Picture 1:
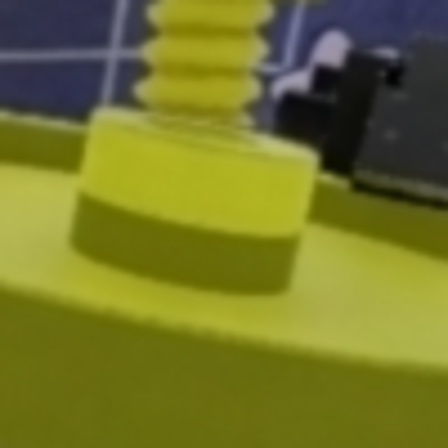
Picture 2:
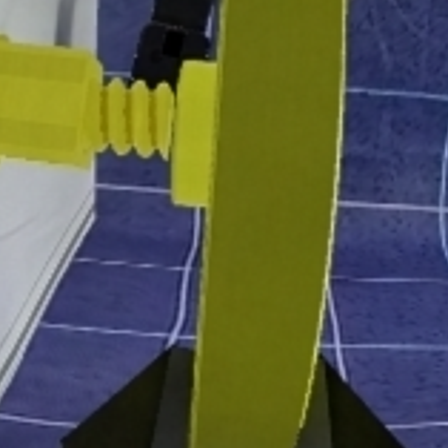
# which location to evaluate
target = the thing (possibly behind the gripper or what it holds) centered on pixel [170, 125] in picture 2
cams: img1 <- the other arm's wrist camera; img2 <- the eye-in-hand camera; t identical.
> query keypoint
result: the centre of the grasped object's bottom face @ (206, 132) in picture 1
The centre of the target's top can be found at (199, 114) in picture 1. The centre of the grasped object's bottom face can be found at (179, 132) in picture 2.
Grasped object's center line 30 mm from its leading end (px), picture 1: (172, 295)
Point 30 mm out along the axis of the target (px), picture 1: (169, 280)
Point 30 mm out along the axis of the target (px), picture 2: (274, 134)
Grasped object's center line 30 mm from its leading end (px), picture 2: (283, 139)
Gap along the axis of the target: 0.0028 m
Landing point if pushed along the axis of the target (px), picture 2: (169, 131)
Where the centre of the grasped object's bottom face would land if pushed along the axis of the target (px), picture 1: (208, 116)
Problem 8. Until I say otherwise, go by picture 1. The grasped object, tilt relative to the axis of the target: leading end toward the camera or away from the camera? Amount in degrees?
Toward, 1°
